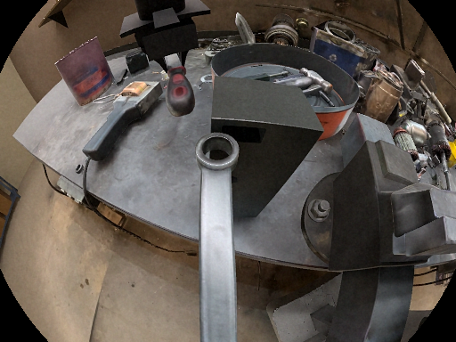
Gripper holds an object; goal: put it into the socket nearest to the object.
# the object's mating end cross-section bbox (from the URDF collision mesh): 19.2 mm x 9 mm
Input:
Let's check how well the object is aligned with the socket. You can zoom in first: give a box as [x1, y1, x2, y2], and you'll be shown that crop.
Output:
[120, 80, 300, 260]
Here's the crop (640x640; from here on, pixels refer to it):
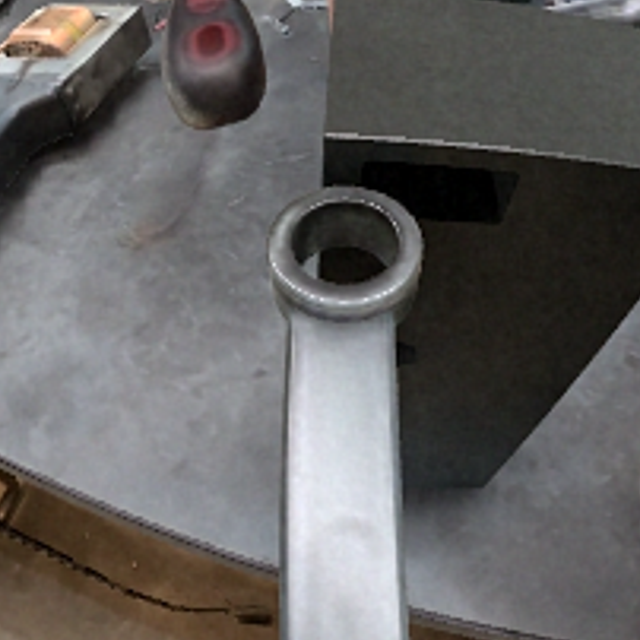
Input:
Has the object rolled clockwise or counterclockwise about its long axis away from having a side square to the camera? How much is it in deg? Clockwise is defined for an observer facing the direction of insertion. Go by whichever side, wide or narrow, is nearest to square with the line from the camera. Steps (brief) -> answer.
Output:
Across its leading end, its midline runs from (309, 206) to (382, 207)
Square to the camera, that would run from (309, 206) to (382, 208)
So it's rolled about 1° counterclockwise
So: counterclockwise, 1 deg
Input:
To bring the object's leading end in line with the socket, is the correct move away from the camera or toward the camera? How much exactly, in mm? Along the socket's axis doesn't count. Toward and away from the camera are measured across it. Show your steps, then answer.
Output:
Leading end at (345, 207), socket at (437, 194)
Gap along the axis ≈ 1.1 mm
Pushed straight in, it lands at (346, 201)
Its miss has a component of 2.8 px away from the camera
Scale that way ≈ 5.01 px/mm
Offset = 2.8 / 5.01 = 0.6 mm
So: toward, 0.6 mm
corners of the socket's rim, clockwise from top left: (363, 160), (521, 172), (500, 225), (357, 216)
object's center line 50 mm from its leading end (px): (340, 593)
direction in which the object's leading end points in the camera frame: [-0.02, -0.84, 0.54]
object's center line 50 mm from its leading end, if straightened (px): (343, 593)
